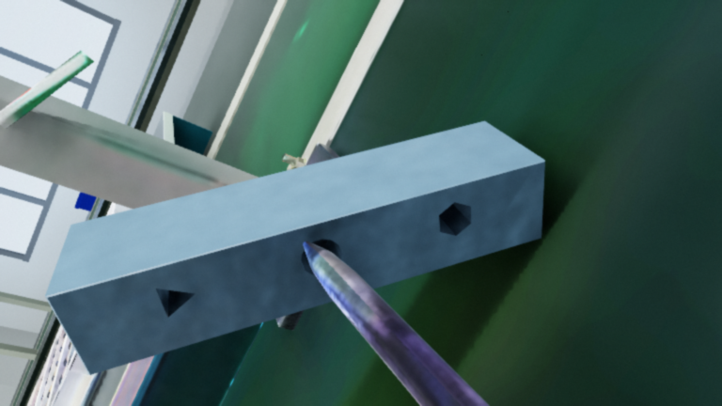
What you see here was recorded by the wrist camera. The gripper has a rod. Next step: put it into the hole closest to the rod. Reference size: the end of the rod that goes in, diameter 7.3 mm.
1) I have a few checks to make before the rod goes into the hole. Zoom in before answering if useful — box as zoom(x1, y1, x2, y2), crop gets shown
zoom(220, 180, 390, 350)
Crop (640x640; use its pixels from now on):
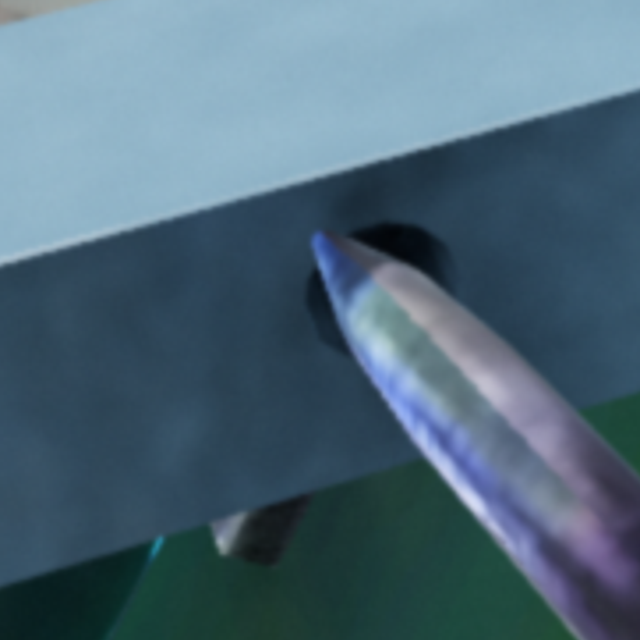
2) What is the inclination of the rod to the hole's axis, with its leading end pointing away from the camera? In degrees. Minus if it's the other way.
3
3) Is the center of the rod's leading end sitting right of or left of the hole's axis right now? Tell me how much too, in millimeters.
left, 2.7 mm
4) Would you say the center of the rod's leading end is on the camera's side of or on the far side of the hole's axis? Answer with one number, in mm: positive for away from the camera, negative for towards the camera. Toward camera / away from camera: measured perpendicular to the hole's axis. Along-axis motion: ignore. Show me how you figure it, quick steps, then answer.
Leading end at (324, 240), hole at (382, 291)
Gap along the axis ≈ 2.4 mm
Pushed straight in, it lands at (317, 224)
Its miss has a component of 87.3 px towards the camera
Scale that way ≈ 10.81 px/mm
Offset = 87.3 / 10.81 = 8.1 mm
=> -8.1
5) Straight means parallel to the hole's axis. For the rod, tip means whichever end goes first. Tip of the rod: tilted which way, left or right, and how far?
11° to the left
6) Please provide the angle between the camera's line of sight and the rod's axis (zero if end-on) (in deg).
32°
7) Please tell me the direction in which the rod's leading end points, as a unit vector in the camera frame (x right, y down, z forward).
[-0.45, -0.33, 0.83]
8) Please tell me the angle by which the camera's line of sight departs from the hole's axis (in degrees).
36°
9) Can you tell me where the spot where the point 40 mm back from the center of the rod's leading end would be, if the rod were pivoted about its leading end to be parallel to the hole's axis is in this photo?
(464, 600)
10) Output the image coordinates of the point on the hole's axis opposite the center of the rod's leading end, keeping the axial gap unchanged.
(389, 308)
